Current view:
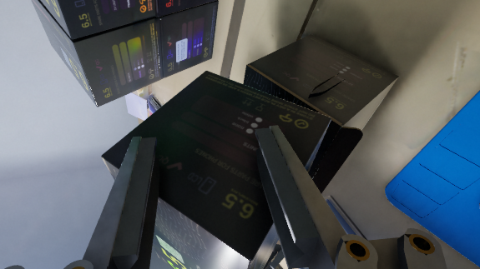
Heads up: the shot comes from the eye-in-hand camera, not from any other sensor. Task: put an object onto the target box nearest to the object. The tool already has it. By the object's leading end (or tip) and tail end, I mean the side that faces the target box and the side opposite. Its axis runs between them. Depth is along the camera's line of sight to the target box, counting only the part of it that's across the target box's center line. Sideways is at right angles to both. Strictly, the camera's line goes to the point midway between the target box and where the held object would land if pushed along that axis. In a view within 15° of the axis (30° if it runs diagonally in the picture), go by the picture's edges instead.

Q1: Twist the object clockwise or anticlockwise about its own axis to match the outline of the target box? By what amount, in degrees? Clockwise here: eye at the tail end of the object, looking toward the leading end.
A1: 4° clockwise
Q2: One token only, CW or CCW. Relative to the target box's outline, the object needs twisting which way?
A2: CW
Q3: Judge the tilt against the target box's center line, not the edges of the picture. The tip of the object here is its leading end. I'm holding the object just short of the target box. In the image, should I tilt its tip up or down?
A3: Down
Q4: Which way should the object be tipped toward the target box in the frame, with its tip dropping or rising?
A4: dropping
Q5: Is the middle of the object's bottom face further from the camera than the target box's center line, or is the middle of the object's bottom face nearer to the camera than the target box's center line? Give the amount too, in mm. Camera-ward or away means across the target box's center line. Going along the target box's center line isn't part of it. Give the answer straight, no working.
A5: 16 mm nearer
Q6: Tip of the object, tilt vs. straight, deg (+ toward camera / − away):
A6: -4°
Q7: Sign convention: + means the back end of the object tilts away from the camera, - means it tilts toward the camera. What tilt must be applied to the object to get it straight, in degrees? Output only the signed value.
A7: +4
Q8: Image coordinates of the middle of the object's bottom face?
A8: (251, 165)
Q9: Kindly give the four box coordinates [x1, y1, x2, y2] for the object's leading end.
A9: [206, 69, 332, 230]
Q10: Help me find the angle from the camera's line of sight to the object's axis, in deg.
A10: 57
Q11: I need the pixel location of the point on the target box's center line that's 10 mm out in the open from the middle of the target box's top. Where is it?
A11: (260, 162)
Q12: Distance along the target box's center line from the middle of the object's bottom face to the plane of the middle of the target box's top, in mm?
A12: 29 mm
